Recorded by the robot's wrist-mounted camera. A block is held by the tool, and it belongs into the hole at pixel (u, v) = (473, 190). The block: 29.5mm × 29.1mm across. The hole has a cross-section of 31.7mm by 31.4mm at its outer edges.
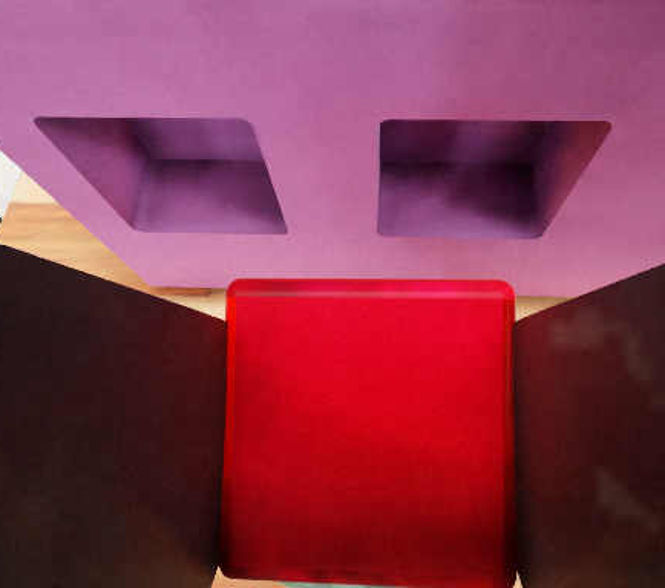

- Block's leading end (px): (372, 287)
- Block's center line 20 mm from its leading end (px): (370, 445)
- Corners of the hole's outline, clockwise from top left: (377, 119), (616, 121), (539, 239), (376, 236)
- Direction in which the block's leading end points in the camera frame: [0.01, -1.00, 0.06]
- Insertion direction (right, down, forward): [0.04, -0.92, 0.38]
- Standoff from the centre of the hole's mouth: 21.9 mm
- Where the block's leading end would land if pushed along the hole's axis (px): (377, 150)
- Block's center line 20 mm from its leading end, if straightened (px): (367, 450)
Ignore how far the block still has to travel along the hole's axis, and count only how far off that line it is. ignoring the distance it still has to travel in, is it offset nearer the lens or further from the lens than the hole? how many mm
nearer the lens, 11.2 mm
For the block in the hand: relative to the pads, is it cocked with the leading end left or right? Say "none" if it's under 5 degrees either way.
none
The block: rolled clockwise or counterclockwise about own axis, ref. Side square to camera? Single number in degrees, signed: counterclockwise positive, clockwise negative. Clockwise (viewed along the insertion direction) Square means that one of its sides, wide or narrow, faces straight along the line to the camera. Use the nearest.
2
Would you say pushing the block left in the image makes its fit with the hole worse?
Yes
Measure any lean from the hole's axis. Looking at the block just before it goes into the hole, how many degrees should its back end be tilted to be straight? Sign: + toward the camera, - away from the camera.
+19°
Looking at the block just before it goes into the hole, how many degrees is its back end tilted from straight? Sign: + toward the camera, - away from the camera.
-19°
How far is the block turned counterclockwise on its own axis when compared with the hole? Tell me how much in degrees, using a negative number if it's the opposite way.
1
